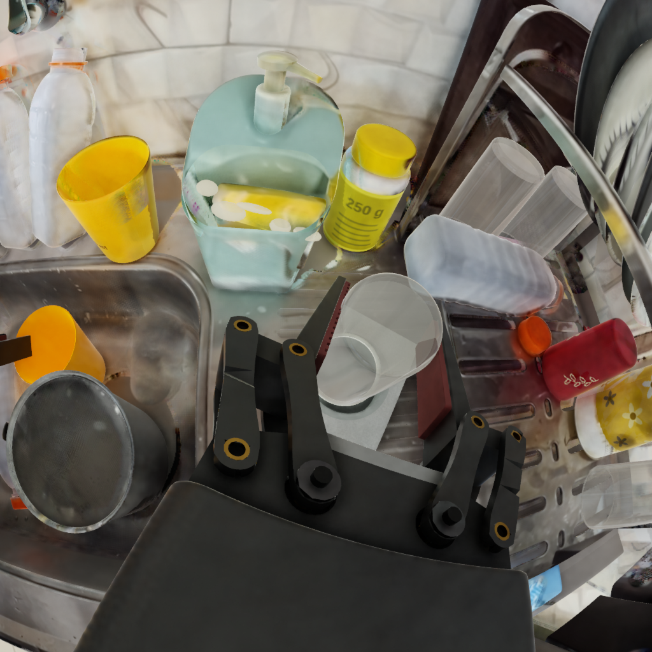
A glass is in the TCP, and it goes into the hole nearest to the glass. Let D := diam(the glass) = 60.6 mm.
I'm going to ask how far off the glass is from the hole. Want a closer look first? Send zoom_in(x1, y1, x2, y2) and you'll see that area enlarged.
zoom_in(220, 230, 480, 490)
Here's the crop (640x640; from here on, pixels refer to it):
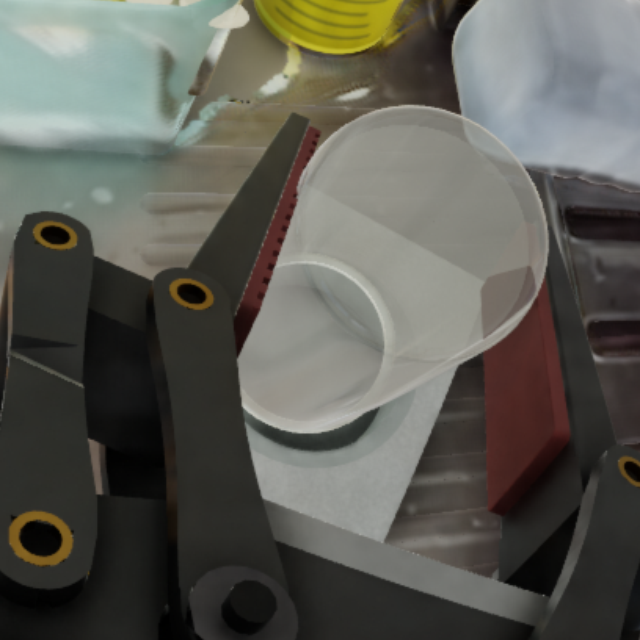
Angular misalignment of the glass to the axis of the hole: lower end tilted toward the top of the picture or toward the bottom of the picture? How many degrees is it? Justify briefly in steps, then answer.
Lower end at (305, 342)
50 mm back along its center line: (338, 311)
If it were straight, that would be at (349, 290)
The difference has a component of 21.3 px toward the bottom of the picture
At about 3.43 px/mm, that's 21.3 / 3.43 = 6.2 mm
Its top leans asin(6.2 / 50) = 7° that way, so its lower end points toward the top of the picture
Answer: 7° up
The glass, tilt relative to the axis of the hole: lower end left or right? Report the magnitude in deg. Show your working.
Lower end at (305, 342)
50 mm back along its center line: (338, 311)
If it were straight, that would be at (349, 290)
The difference has a component of 11.1 px left
At about 3.5 px/mm, that's 11.1 / 3.5 = 3.2 mm
Its top leans asin(3.2 / 50) = 4° that way, so its lower end points right
Answer: 4° right
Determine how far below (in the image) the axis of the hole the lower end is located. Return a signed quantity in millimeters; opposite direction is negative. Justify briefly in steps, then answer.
Lower end at (305, 342), hole at (312, 355)
Gap along the axis ≈ 4.9 mm
Pushed straight in, it lands at (301, 346)
Its miss has a component of 8.5 px toward the top of the picture
Scale that way ≈ 2.84 px/mm
Offset = 8.5 / 2.84 = 3.0 mm
Answer: -3.0
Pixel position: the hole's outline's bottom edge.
(314, 451)
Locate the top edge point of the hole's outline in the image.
(310, 265)
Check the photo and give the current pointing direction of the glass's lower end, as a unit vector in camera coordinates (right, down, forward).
[-0.13, 0.29, 0.95]
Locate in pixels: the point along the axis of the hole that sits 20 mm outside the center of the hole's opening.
(328, 338)
